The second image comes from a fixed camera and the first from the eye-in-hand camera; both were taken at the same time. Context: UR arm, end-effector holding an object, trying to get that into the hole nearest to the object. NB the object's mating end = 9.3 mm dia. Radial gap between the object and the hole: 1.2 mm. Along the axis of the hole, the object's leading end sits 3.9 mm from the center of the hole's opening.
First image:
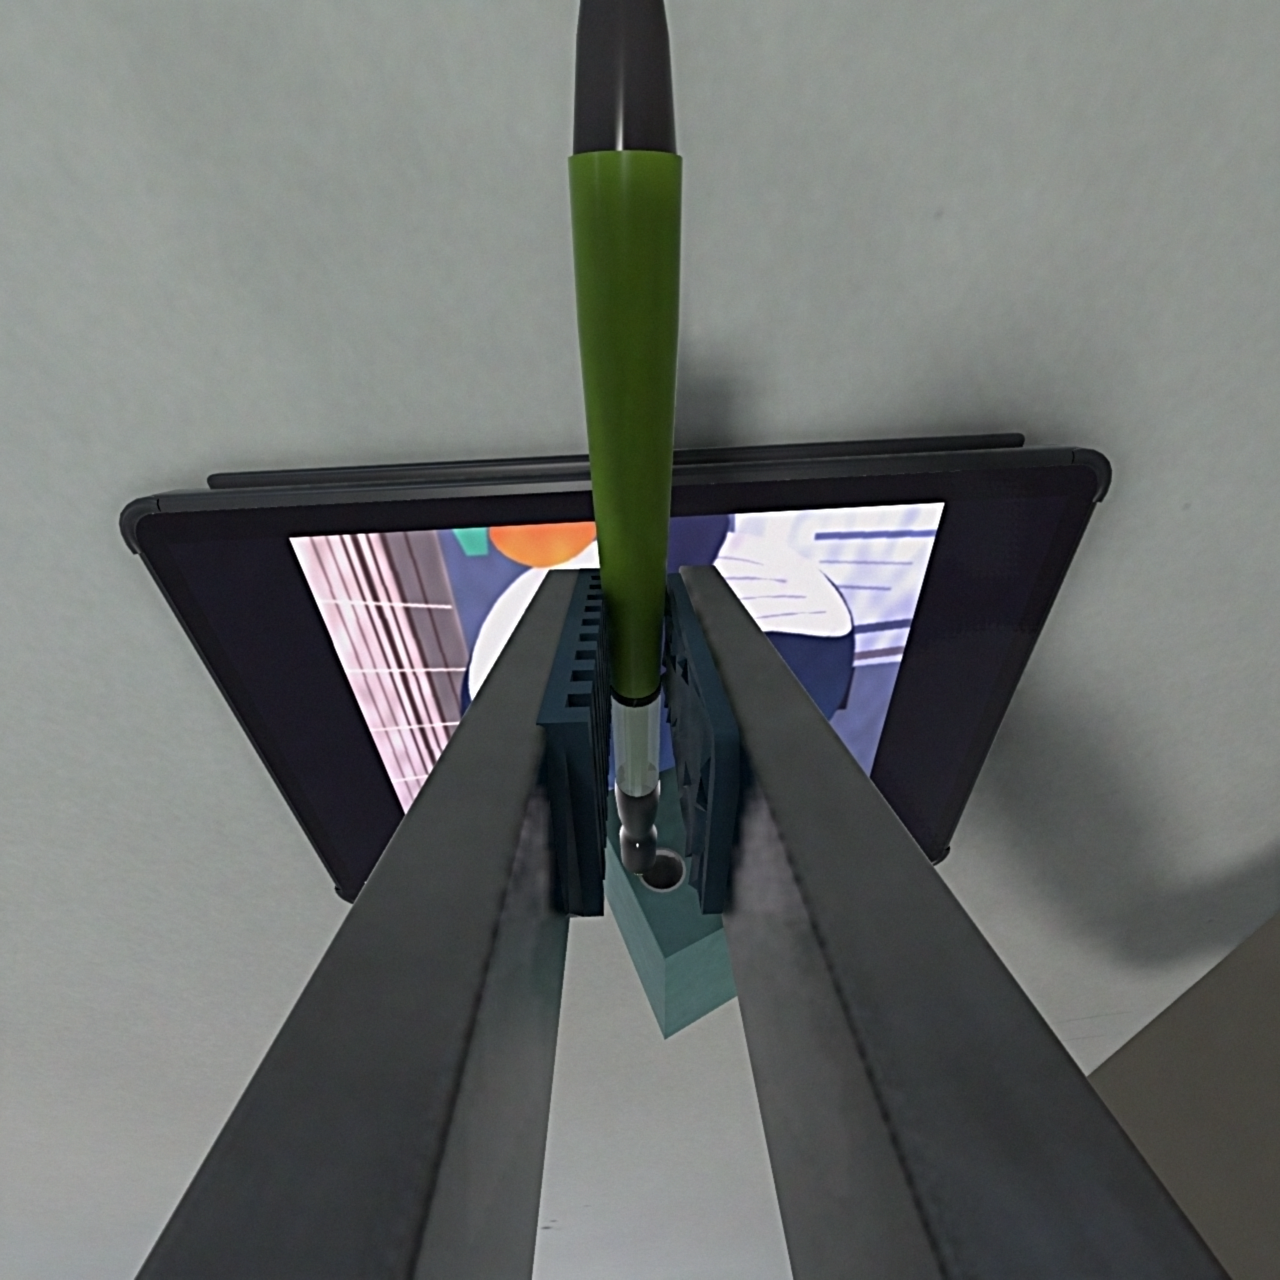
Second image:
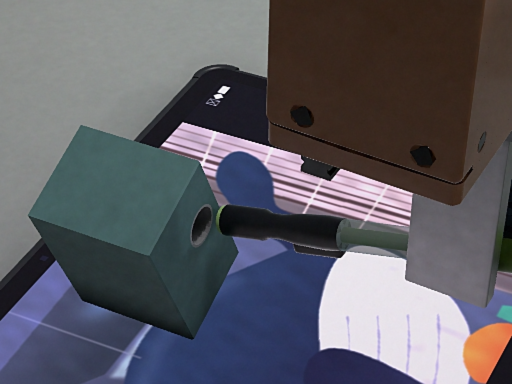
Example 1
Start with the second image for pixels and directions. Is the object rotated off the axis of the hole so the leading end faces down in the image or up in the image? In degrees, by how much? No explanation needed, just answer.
down, 9 degrees

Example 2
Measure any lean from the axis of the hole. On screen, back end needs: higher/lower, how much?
Lower, 9°

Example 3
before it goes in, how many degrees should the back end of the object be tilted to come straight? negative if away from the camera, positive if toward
-9°

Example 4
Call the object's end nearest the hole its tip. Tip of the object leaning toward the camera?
No

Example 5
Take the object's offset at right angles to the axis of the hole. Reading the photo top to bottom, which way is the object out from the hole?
Toward the top

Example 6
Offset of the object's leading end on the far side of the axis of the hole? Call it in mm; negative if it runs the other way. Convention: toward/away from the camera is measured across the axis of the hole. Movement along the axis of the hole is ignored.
5.0

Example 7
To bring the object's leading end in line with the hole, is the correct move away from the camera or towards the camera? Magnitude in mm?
towards, 5.0 mm

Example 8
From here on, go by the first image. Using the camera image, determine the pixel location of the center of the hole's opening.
[661, 868]

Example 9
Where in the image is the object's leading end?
[638, 858]

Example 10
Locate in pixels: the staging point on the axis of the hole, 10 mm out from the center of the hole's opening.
[661, 844]

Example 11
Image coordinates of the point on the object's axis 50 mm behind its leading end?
[636, 750]

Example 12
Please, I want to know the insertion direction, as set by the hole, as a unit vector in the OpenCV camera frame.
[0.02, 0.88, 0.48]

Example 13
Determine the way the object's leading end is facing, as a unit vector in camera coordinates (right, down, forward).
[0.01, 0.75, 0.66]

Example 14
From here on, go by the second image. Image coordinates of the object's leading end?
[223, 219]

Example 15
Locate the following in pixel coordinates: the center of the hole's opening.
[201, 225]

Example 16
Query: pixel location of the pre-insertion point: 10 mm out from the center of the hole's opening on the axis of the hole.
[231, 235]

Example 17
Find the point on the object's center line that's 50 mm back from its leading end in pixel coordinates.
[374, 238]

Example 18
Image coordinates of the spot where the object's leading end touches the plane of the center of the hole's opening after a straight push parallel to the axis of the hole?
[211, 215]

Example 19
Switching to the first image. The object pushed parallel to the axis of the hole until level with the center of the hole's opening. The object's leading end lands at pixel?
[639, 867]
